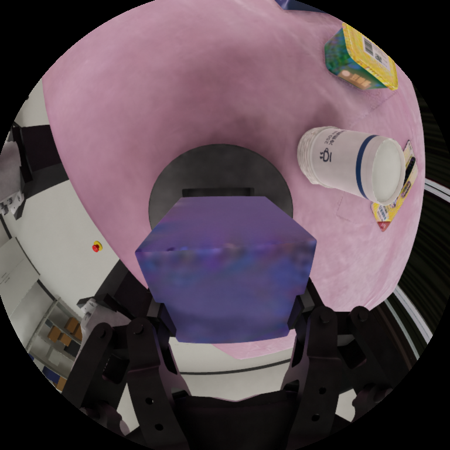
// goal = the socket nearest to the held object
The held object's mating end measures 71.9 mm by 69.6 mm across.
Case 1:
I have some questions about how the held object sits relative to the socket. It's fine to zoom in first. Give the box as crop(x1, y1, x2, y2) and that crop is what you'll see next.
crop(90, 130, 350, 390)
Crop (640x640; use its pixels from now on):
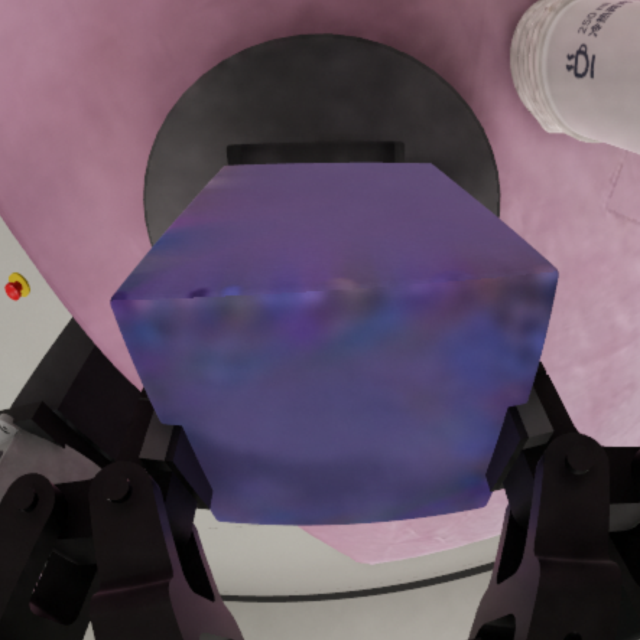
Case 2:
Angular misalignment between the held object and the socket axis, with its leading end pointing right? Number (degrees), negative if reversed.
0
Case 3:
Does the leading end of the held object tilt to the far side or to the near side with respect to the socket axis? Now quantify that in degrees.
5° to the far side
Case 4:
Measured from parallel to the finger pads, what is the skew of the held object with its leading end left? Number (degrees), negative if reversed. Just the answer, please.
0
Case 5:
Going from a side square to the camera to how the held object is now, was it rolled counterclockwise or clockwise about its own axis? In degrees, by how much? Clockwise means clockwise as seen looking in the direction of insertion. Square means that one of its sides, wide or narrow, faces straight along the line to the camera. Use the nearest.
1° clockwise
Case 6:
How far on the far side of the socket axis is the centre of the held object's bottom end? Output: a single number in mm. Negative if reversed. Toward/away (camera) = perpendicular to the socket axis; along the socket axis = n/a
-3.2
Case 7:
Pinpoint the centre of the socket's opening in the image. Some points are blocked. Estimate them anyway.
(320, 229)
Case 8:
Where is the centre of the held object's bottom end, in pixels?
(333, 266)
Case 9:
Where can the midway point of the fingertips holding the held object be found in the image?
(340, 356)
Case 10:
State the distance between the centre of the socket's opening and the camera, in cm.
16.8 cm
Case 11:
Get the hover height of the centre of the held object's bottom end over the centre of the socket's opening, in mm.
34.5
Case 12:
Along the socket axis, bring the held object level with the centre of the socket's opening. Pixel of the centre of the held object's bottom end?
(332, 222)
